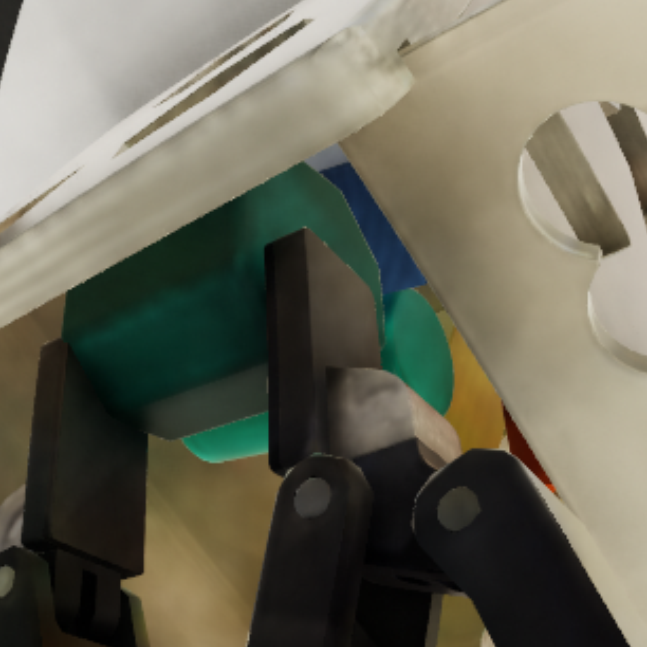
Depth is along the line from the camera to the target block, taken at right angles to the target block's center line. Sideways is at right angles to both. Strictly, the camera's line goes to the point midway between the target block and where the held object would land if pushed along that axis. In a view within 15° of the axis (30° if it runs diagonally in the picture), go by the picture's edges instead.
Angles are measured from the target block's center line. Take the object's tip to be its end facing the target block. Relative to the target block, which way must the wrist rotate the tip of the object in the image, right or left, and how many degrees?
Left, 10 degrees

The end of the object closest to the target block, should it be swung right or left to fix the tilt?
It should be swung left.

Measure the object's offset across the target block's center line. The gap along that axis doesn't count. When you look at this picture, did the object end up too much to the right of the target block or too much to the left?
left

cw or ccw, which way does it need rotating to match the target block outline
cw

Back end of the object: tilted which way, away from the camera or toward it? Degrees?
Toward the camera, 6°

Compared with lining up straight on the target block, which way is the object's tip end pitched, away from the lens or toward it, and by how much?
Away from the lens, 6°
